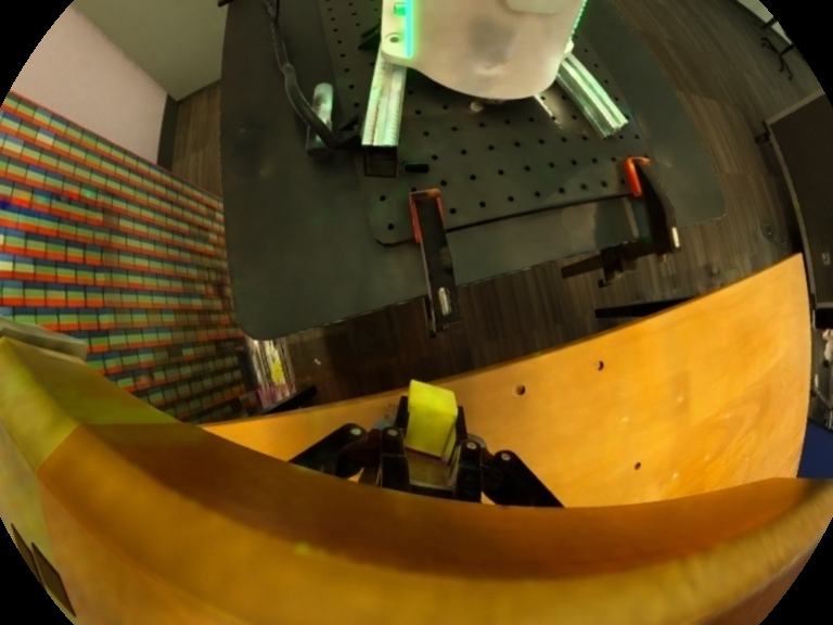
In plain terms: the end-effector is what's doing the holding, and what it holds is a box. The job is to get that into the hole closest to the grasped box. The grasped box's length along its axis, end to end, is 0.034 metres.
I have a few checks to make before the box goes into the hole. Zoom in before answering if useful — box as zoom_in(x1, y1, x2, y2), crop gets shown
zoom_in(370, 380, 480, 490)
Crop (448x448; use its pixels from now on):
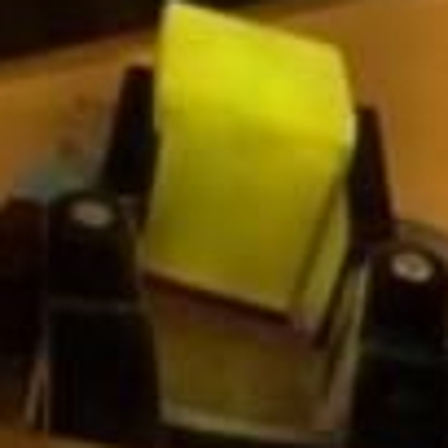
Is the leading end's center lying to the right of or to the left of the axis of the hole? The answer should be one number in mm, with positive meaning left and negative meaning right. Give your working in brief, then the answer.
Leading end at (208, 235), hole at (226, 250)
Gap along the axis ≈ 5.3 mm
Pushed straight in, it lands at (202, 258)
Its miss has a component of 21.0 px left
Scale that way ≈ 5.97 px/mm
Offset = 21.0 / 5.97 = 3.5 mm
So: 3.5
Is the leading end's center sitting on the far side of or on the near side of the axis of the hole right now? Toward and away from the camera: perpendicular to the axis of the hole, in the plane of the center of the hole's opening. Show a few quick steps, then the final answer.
Leading end at (208, 235), hole at (226, 250)
Gap along the axis ≈ 5.3 mm
Pushed straight in, it lands at (202, 258)
Its miss has a component of 14.2 px to the near side
Scale that way ≈ 3.86 px/mm
Offset = 14.2 / 3.86 = 3.7 mm
So: Near side
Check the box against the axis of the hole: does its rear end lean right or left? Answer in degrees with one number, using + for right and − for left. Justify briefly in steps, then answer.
Leading end at (208, 235)
30 mm back along its center line: (249, 93)
If it were straight, that would be at (248, 92)
The difference has a component of 0.6 px right
At about 6.57 px/mm, that's 0.6 / 6.57 = 0.1 mm
Its rear end leans asin(0.1 / 30) = 0° that way
So: 0
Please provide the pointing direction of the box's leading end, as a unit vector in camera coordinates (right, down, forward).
[-0.20, 0.92, 0.33]
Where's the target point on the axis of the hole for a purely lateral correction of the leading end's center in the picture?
(233, 227)
